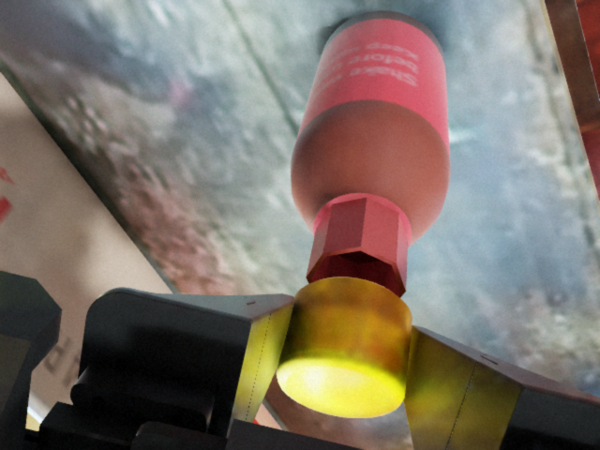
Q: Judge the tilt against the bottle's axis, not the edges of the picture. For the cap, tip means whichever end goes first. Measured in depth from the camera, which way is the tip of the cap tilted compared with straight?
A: Toward the camera
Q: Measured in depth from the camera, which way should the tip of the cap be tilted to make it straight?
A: Away from the camera
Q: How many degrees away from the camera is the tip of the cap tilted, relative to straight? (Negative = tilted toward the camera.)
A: -12°
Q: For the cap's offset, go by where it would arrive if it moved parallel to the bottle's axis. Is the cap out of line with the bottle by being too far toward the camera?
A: No
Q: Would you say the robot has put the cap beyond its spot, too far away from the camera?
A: Yes
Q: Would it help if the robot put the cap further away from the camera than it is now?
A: No
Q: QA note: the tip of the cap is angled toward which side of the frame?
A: Right
